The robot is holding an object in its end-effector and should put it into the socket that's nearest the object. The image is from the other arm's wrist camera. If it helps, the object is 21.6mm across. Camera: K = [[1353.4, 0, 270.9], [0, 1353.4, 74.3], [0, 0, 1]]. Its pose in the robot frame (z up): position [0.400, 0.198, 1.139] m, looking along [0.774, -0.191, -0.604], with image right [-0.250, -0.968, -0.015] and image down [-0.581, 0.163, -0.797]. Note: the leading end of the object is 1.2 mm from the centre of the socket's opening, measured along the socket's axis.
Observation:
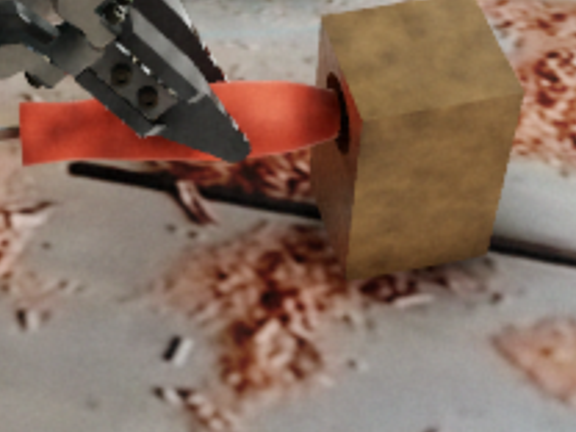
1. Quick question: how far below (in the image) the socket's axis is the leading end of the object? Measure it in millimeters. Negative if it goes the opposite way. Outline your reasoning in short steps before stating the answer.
Leading end at (334, 113), socket at (337, 113)
Gap along the axis ≈ 1.2 mm
Pushed straight in, it lands at (337, 112)
Its miss has a component of 0.8 px up in the image
Scale that way ≈ 3.51 px/mm
Offset = 0.8 / 3.51 = 0.2 mm
Answer: -0.2
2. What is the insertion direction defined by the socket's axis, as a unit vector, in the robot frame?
[0.00, -1.00, 0.00]
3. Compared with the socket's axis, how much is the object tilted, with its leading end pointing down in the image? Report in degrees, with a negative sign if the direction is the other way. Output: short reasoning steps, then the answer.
Leading end at (334, 113)
50 mm back along its center line: (159, 124)
If it were straight, that would be at (161, 143)
The difference has a component of 18.9 px up in the image
At about 3.6 px/mm, that's 18.9 / 3.6 = 5.2 mm
Its rear end leans asin(5.2 / 50) = 6° that way, so its leading end points down in the image
Answer: +6
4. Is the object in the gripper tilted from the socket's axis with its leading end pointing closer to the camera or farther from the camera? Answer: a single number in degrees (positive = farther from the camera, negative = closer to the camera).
0
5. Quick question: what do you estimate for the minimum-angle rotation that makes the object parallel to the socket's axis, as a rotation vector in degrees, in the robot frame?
[-5, 0, 4]
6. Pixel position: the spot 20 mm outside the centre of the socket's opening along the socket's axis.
(269, 125)
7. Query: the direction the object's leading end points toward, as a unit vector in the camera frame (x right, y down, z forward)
[0.98, -0.06, 0.19]
